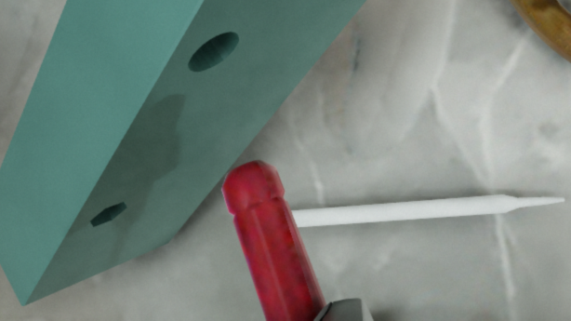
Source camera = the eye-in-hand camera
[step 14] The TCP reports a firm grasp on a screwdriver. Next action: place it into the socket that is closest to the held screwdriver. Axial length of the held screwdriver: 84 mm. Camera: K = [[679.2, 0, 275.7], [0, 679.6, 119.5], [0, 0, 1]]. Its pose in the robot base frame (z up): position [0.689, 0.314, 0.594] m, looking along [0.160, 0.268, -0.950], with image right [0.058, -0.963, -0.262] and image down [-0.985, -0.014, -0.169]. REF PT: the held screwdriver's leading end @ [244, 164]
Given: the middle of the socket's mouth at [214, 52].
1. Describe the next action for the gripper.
Swing the screwdriver's tail end 13° right and 2° closer to the camera, pivoting on its leading end. Shift the screwdriver 0.57 cm right and 1.04 cm farther from the camera. Then push it straight in.

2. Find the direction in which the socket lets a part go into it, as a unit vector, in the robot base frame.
[0.79, 0.62, 0.00]

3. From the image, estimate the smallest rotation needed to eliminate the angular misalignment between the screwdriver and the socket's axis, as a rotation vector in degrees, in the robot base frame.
[0, 0, 14]

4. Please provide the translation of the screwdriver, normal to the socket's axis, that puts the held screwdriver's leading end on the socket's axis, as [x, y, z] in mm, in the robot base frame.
[2.4, -3.1, -11.2]

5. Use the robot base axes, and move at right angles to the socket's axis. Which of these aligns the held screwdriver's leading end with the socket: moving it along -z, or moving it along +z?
-z

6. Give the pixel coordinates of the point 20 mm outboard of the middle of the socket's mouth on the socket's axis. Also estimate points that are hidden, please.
[281, 150]

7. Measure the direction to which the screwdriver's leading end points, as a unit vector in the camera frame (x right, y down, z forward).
[-0.34, -0.90, 0.26]

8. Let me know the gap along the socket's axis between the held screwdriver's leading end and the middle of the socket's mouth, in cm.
2.13 cm

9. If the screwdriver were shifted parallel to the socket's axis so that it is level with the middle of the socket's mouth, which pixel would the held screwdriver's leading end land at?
[167, 48]

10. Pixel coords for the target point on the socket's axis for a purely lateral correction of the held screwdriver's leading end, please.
[286, 157]

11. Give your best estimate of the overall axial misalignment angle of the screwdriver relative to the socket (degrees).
14°
